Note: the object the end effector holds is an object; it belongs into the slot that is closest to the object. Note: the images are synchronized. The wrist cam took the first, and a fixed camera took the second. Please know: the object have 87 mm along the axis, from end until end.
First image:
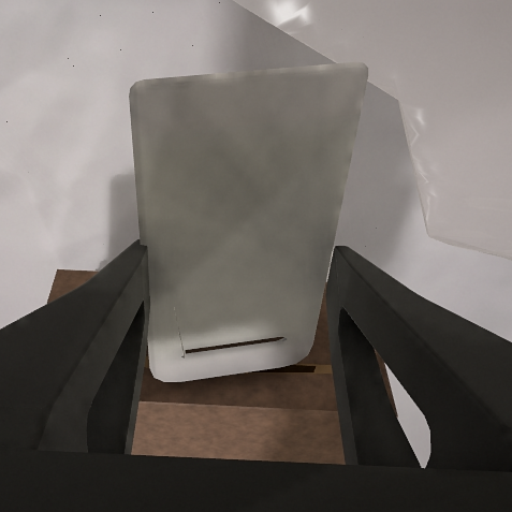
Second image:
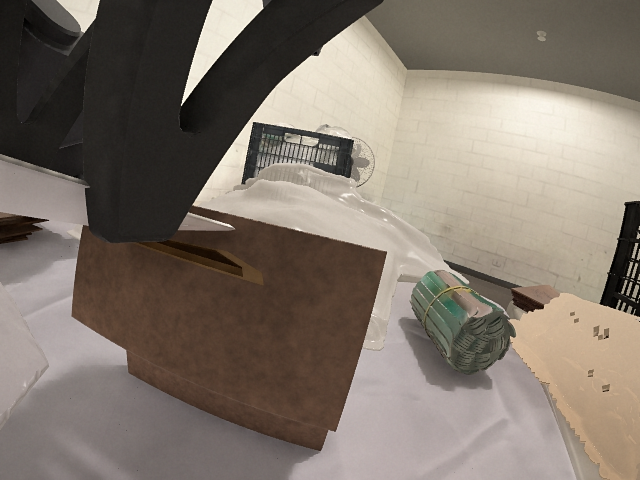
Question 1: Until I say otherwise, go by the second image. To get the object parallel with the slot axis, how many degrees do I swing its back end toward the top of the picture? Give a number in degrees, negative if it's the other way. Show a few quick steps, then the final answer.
Leading end at (171, 228)
50 mm back along its center line: (5, 196)
If it were straight, that would be at (2, 200)
The difference has a component of 3.5 px toward the top of the picture
At about 6.81 px/mm, that's 3.5 / 6.81 = 0.5 mm
Its back end leans asin(0.5 / 50) = 1° that way, so its leading end points toward the bottom of the picture
So: -1
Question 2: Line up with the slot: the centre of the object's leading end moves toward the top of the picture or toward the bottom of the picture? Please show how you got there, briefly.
Leading end at (171, 228), slot at (172, 246)
Gap along the axis ≈ 3.1 mm
Pushed straight in, it lands at (177, 229)
Its miss has a component of 16.8 px toward the top of the picture
Scale that way ≈ 3.54 px/mm
Offset = 16.8 / 3.54 = 4.7 mm
So: down
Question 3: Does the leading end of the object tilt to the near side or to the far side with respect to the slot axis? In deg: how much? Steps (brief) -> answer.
If it were straight, the object would be seen about 35° from end-on
It's seen about 34° from end-on
Its back end leans 35 - 34 = 1° to the near side, so its leading end points to the far side
So: far side, 1 deg
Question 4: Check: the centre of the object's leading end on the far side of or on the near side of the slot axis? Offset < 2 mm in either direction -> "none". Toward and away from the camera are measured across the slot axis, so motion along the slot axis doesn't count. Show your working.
The second image: leading end at (171, 228), slot at (172, 246)
The first image: leading end at (231, 375), slot at (232, 368)
Let g be the gap along the axis, d the offset away from the second image's camera, and s the offset downward in the second image
s ≈ -4.8 mm
In the second image it looks 0.6 mm out along the axis: 0.57 g + 0.82 d + 0.04 s = 0.6
In the first image it looks -0.1 mm across the axis (right is positive): 0.97 d - 0.24 s = -0.1
Solving: g = 3.2 mm, d = -1.3 mm
So: none
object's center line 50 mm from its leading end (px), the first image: (242, 233)
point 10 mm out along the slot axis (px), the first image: (235, 345)
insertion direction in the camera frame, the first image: [-0.02, 0.75, 0.66]
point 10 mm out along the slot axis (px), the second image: (150, 244)
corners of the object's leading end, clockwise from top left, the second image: (125, 227), (229, 228), (229, 230), (124, 229)
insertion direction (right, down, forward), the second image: [0.13, 0.06, 0.99]
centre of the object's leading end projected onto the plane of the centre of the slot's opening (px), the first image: (230, 382)
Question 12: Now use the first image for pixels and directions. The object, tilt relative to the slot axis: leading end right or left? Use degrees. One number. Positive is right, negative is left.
1
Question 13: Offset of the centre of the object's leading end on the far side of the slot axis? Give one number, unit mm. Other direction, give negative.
-4.9
